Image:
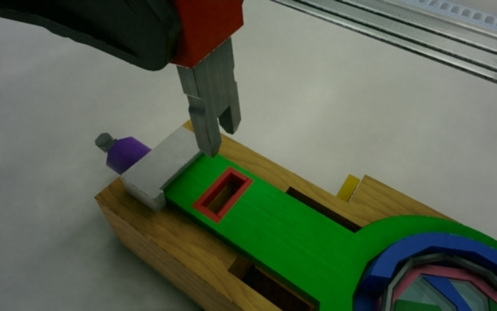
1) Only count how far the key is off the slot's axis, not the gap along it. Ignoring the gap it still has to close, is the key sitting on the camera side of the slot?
Yes
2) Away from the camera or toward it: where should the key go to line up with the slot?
Away from it
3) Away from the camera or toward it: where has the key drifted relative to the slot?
Toward it
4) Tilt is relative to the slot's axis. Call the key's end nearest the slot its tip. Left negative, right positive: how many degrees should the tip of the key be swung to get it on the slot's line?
-8°
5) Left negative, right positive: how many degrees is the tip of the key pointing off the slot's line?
8°
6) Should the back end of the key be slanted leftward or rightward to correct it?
It should be slanted rightward.
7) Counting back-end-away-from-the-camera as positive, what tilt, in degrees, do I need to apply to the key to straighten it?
-4 degrees
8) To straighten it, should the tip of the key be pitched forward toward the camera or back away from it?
The tip should be pitched back away from the camera.
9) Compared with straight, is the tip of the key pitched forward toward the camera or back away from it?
The tip is pitched forward toward the camera.
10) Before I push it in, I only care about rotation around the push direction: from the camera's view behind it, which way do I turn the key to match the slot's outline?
Clockwise
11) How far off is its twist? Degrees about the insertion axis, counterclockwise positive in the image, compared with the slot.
+5
